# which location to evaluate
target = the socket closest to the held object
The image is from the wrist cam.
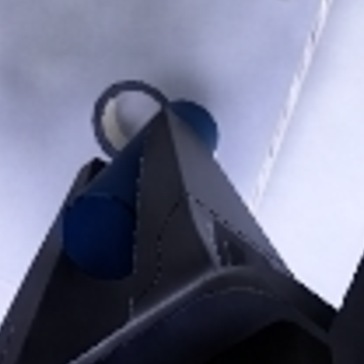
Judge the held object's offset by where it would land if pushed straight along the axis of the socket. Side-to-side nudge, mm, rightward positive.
-15 mm
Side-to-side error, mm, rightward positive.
15 mm
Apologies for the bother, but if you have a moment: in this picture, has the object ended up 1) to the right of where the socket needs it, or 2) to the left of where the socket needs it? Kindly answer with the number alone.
1
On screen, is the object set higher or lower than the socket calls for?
higher
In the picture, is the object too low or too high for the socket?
It's too high in the picture.
